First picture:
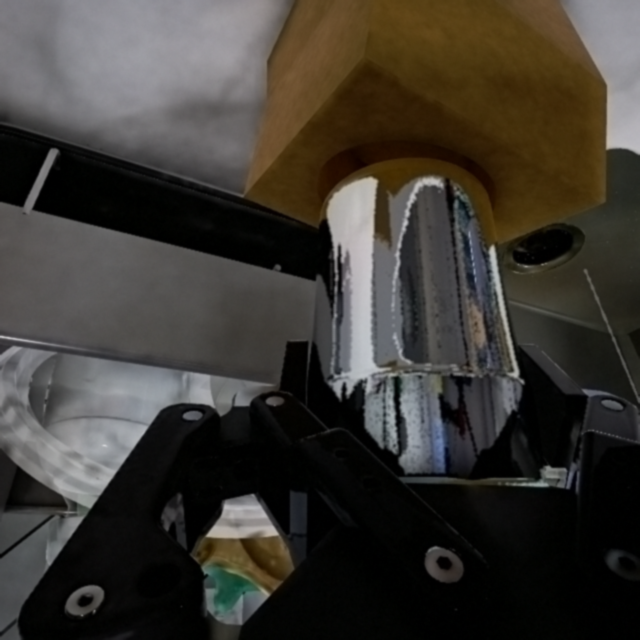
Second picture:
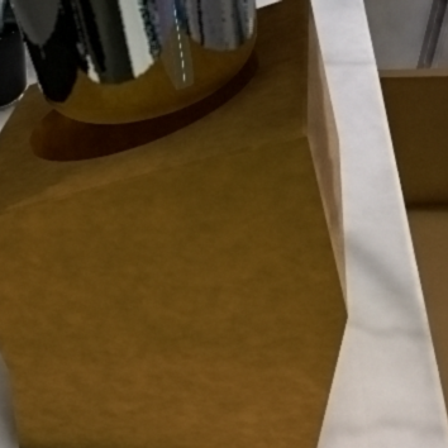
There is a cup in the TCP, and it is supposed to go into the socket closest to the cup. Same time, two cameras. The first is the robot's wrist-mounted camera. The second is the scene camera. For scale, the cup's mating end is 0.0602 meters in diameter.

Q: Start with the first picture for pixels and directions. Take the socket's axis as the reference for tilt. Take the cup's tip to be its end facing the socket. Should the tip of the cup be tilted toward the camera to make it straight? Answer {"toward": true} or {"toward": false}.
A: {"toward": true}
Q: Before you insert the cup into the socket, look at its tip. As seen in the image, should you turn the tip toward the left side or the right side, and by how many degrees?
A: The right side, 10 degrees
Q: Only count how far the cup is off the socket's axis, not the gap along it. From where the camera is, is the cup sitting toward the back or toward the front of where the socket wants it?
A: front
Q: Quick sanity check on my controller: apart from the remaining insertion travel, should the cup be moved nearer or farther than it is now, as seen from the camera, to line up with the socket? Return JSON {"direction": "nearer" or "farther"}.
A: {"direction": "farther"}
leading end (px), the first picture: [401, 203]
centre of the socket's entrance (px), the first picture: [403, 198]
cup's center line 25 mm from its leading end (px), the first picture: [405, 267]
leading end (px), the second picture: [147, 73]
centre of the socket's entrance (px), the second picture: [138, 99]
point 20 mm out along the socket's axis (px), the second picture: [115, 30]
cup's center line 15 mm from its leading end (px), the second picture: [137, 21]
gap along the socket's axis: 5.3 mm
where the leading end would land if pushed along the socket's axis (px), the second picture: [153, 91]
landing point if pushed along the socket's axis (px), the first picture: [403, 190]
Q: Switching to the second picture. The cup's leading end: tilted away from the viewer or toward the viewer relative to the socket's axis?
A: away
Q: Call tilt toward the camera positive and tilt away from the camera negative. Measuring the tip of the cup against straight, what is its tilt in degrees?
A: -9°
